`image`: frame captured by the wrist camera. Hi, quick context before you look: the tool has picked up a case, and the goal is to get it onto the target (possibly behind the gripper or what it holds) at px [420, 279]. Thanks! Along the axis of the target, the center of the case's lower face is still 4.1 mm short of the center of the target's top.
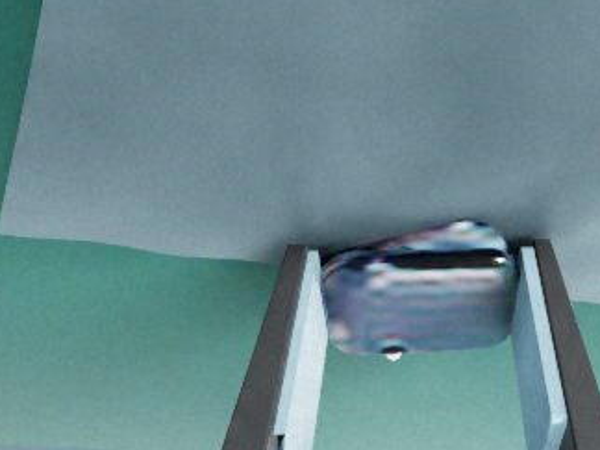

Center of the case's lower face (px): (421, 295)
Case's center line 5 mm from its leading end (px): (421, 314)
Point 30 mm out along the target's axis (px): (424, 414)
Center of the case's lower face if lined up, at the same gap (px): (421, 295)
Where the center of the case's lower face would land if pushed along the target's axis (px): (420, 279)
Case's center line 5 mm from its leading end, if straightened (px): (421, 316)

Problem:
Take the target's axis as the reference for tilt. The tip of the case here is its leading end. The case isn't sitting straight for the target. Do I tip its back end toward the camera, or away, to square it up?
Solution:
Away

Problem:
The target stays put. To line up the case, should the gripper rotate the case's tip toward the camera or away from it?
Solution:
Rotate the tip 11° toward the camera.
